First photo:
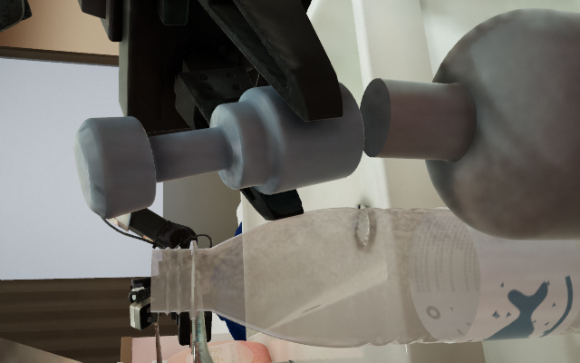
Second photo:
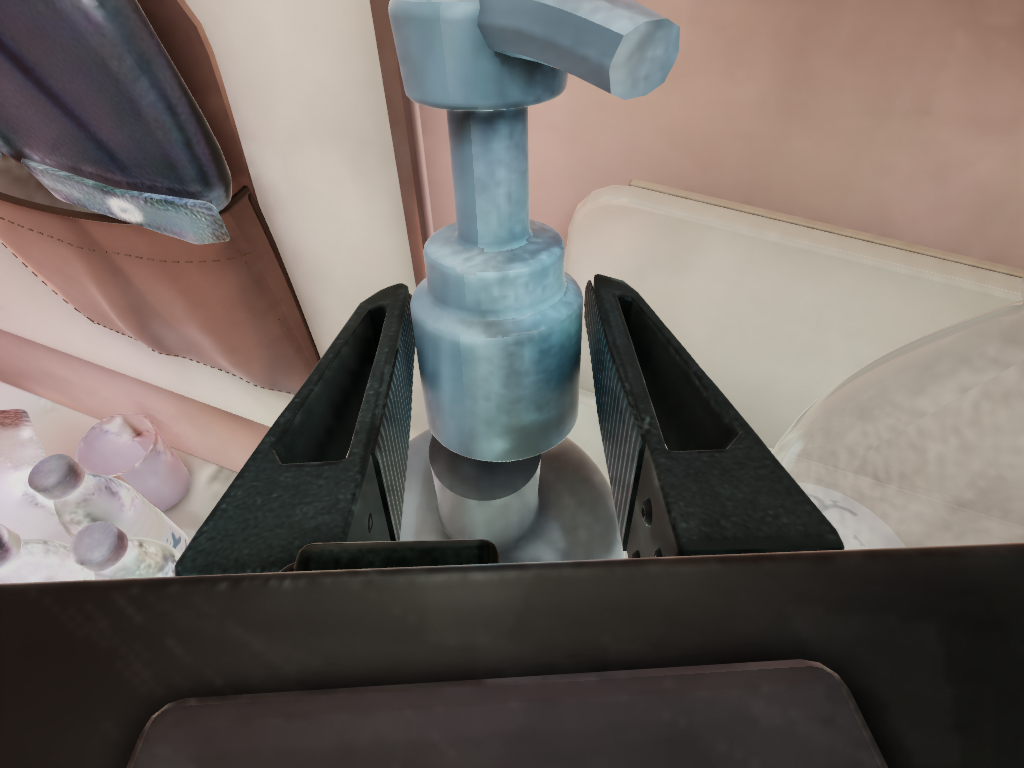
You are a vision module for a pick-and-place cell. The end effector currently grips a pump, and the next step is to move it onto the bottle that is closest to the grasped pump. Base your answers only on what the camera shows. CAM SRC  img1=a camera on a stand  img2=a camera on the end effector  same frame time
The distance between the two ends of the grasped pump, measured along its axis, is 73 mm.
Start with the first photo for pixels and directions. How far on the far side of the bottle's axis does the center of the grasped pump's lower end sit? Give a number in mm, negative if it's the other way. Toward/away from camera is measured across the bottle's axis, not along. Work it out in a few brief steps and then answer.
The first photo: leading end at [335, 129], bottle at [373, 118]
The second photo: leading end at [502, 411], bottle at [485, 448]
Let g be the gap along the axis, d the offset away from the first photo's camera, and s the offset downward in the first photo
s ≈ 3.9 mm
In the first photo it looks 11.0 mm out along the axis: 0.92 g + 0.4 d - 0.01 s = 11.0
In the second photo it looks 7.1 mm out along the axis: 0.49 g - 0.69 d + 0.53 s = 7.1
Solving: g = 11.6 mm, d = 0.9 mm
Answer: 0.9

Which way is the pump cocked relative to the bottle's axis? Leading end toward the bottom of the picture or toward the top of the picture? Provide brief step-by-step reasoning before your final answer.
Leading end at [335, 129]
50 mm back along its center line: [172, 156]
If it were straight, that would be at [162, 120]
The difference has a component of 33.8 px toward the bottom of the picture
At about 3.82 px/mm, that's 33.8 / 3.82 = 8.8 mm
Its back end leans asin(8.8 / 50) = 10° that way, so its leading end points toward the top of the picture
Answer: up

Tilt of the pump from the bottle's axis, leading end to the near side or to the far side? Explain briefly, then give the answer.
If it were straight, the pump would be seen about 70° from end-on
It's seen about 56° from end-on
Its back end leans 70 - 56 = 14° to the near side, so its leading end points to the far side
Answer: far side

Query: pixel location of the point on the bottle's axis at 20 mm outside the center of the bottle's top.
[309, 114]

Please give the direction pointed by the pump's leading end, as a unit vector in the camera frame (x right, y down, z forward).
[0.86, -0.18, 0.47]

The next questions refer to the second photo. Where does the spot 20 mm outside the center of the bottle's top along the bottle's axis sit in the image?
[482, 394]

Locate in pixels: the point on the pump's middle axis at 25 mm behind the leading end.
[496, 298]

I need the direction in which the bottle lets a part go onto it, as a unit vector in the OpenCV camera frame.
[-0.01, 0.58, 0.81]

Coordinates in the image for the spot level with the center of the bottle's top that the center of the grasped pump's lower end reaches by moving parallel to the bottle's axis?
[502, 441]

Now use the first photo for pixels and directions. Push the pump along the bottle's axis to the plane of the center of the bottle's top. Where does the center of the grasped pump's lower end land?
[371, 131]
